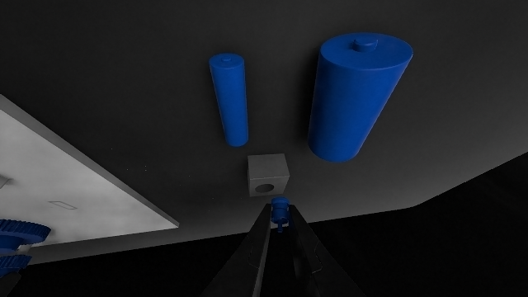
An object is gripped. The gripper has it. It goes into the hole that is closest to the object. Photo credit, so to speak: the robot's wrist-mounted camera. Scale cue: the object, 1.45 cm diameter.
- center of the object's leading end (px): [279, 201]
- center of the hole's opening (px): [264, 188]
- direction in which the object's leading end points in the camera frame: [0.07, -0.70, 0.71]
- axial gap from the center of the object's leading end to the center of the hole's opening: 14.4 mm
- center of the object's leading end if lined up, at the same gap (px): [267, 205]
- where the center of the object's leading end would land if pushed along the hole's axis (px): [276, 184]
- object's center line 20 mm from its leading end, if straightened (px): [285, 228]
